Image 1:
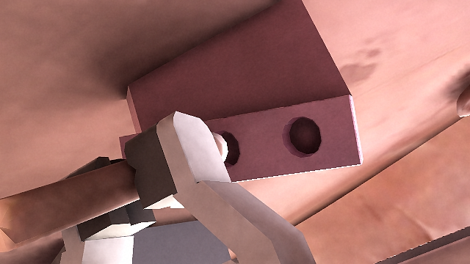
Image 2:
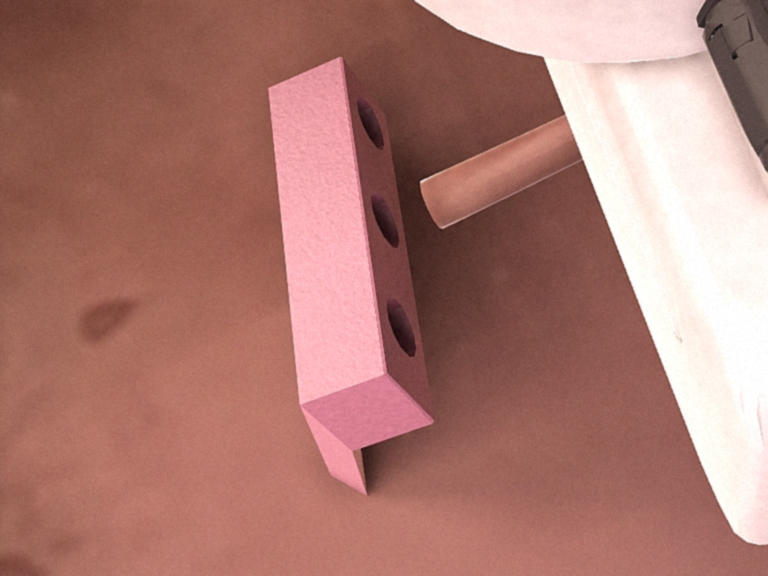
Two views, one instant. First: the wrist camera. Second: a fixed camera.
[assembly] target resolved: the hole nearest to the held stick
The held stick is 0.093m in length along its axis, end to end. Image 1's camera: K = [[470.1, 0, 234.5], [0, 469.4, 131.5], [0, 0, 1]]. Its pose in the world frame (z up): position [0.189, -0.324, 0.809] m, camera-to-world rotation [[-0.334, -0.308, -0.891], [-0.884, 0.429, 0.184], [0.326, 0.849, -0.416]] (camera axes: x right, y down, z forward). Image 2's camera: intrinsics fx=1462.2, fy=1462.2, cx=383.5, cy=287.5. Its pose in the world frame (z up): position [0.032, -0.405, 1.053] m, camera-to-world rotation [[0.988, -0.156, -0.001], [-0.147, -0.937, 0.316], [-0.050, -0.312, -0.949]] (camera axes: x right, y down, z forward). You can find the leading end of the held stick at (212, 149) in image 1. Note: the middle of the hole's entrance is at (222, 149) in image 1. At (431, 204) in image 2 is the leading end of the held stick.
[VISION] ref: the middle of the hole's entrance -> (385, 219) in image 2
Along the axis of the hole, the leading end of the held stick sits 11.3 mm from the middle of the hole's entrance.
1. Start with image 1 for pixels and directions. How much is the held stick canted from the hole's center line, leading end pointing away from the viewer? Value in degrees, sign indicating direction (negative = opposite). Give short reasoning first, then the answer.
If it were straight, the held stick would be seen about 20° from end-on
It's seen about 23° from end-on
Its tail end leans 23 - 20 = 3° away from the viewer, so its leading end points toward the viewer
=> -3
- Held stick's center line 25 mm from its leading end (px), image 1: (179, 156)
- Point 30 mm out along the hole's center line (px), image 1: (191, 157)
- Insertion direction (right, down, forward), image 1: [0.29, -0.04, 0.96]
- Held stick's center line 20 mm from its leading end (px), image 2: (512, 169)
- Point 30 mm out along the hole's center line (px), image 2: (506, 172)
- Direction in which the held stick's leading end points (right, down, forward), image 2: [-0.89, 0.38, 0.25]
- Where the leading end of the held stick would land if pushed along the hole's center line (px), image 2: (387, 222)
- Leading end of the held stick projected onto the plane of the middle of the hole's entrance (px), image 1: (222, 147)
